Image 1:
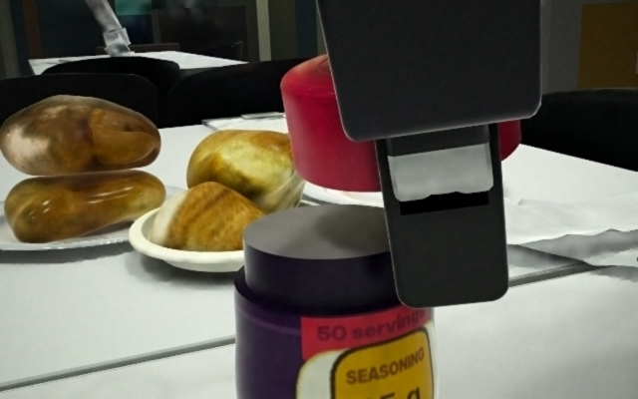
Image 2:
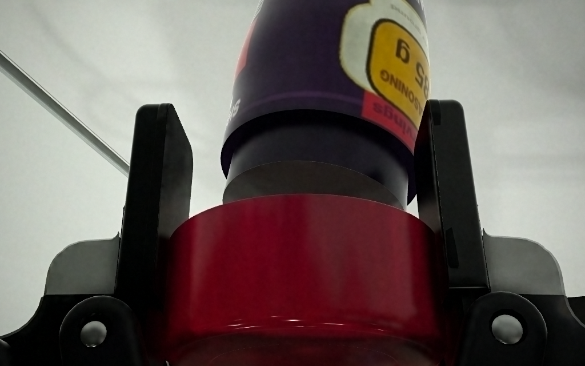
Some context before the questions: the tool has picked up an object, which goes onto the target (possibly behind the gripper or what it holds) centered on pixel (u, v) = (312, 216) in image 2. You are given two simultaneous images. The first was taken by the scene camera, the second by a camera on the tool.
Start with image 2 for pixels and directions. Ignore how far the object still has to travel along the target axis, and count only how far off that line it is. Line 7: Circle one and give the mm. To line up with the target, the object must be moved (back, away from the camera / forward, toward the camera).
Back, away from the camera, 17 mm

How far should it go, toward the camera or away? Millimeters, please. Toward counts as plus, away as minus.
-17 mm

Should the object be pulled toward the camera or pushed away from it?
pushed

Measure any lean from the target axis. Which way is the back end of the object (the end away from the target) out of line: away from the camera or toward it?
Away from the camera

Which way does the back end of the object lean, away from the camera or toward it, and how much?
Away from the camera, 6.1 degrees.

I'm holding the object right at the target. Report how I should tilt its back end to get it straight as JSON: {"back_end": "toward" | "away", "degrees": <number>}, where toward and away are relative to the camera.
{"back_end": "toward", "degrees": 6.1}

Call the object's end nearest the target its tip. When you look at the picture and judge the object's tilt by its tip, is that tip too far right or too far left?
The tip is too far left.
